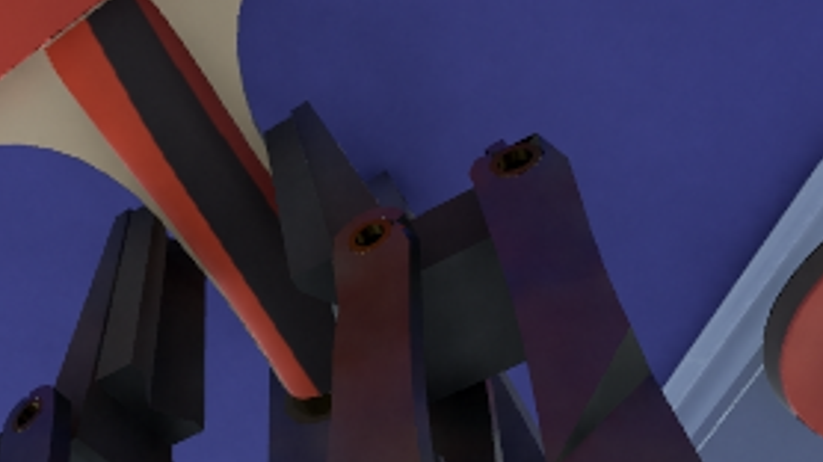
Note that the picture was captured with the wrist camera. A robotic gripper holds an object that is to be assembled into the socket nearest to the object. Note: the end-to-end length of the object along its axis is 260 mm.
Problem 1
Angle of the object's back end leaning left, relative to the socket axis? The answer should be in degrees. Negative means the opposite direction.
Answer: -1

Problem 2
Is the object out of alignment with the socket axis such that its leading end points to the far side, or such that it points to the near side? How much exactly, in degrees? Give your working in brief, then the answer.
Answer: If it were straight, the object would be seen about 57° from end-on
It's seen about 53° from end-on
Its back end leans 57 - 53 = 4° to the near side, so its leading end points to the far side
Final answer: Far side, 4°

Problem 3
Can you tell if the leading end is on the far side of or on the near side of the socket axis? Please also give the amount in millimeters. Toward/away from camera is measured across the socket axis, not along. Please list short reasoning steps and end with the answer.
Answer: Leading end at (340, 357), socket at (349, 369)
Gap along the axis ≈ 4.8 mm
Pushed straight in, it lands at (349, 369)
Its miss has a component of 0.8 px to the far side
Scale that way ≈ 2.11 px/mm
Offset = 0.8 / 2.11 = 0.4 mm
Final answer: Far side, 0.4 mm

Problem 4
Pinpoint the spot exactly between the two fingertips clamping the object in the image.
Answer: (233, 200)

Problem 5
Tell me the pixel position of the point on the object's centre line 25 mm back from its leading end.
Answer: (293, 292)

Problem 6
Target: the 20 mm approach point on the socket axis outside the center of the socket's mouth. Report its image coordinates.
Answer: (309, 318)

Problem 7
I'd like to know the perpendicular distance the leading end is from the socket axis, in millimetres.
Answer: 0.4 mm
